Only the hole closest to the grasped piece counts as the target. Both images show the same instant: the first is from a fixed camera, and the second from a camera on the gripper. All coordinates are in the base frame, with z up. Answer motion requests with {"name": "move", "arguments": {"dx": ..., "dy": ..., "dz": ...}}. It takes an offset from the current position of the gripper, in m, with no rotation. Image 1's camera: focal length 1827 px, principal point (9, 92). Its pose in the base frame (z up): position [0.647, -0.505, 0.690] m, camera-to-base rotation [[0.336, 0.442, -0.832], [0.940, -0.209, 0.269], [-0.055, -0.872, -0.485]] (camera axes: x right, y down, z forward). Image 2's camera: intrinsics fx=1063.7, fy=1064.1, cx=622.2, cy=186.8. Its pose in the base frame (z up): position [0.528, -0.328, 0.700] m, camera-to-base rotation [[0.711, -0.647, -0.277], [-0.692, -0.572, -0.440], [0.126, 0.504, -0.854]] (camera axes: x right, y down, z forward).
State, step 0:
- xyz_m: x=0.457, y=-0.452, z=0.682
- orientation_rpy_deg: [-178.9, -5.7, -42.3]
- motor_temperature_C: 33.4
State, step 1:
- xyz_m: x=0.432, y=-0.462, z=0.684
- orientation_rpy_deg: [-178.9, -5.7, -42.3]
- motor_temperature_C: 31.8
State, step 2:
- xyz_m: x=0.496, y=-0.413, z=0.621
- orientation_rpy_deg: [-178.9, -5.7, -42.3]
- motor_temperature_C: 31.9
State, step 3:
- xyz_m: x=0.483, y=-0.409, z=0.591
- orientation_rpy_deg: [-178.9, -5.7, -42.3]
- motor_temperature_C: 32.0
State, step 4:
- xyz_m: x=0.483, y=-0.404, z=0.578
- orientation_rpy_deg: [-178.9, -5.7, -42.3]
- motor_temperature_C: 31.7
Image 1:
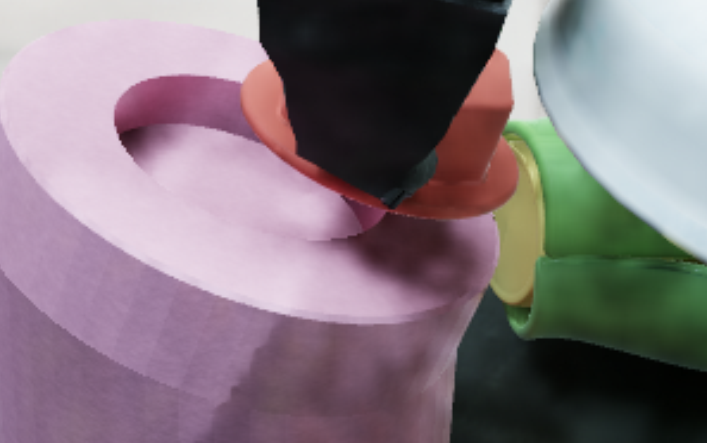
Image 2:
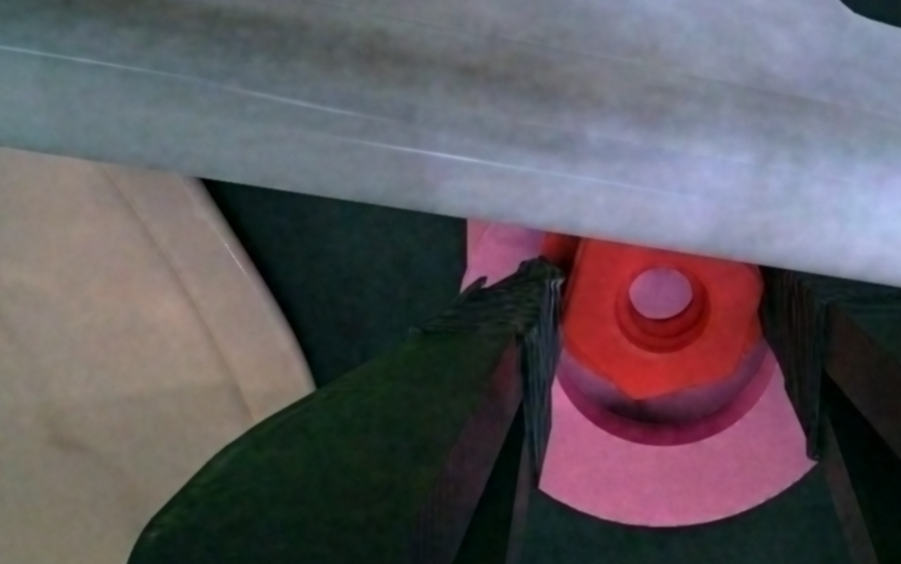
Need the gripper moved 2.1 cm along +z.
{"name": "move", "arguments": {"dx": 0.000, "dy": 0.000, "dz": 0.021}}
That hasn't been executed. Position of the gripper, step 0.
x=0.457, y=-0.452, z=0.682
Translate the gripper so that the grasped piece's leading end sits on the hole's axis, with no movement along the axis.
{"name": "move", "arguments": {"dx": -0.008, "dy": -0.010, "dz": 0.004}}
